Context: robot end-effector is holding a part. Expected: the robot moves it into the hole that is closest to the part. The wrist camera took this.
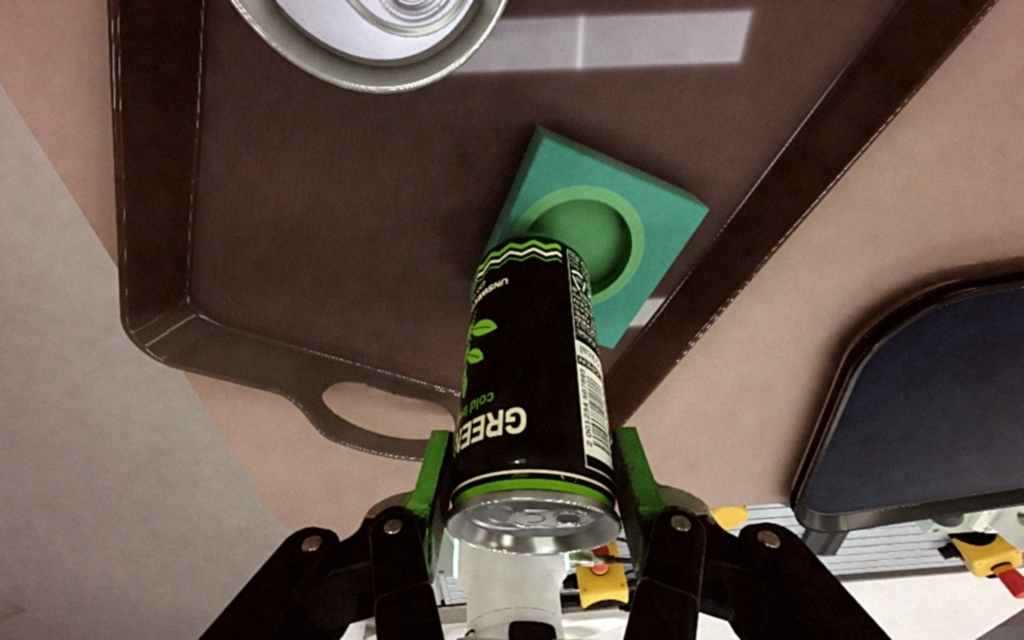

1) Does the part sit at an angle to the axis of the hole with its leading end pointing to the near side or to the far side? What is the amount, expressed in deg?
9.8° to the near side
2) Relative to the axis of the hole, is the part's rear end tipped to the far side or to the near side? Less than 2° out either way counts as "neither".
Far side
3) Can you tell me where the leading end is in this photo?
(531, 268)
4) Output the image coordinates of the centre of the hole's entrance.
(576, 253)
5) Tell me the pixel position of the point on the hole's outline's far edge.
(587, 297)
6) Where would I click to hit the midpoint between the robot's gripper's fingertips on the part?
(531, 449)
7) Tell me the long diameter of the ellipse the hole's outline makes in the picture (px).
115
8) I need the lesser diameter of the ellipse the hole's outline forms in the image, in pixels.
98
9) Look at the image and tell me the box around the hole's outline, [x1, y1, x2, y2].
[520, 199, 632, 299]
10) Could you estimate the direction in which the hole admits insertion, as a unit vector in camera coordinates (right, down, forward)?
[-0.06, -0.58, 0.81]
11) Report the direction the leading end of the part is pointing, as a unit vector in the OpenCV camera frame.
[0.03, -0.74, 0.67]
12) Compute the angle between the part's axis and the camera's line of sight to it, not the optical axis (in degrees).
41.0
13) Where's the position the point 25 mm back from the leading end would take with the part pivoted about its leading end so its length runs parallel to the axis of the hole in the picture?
(537, 296)
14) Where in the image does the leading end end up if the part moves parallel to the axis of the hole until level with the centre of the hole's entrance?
(530, 263)
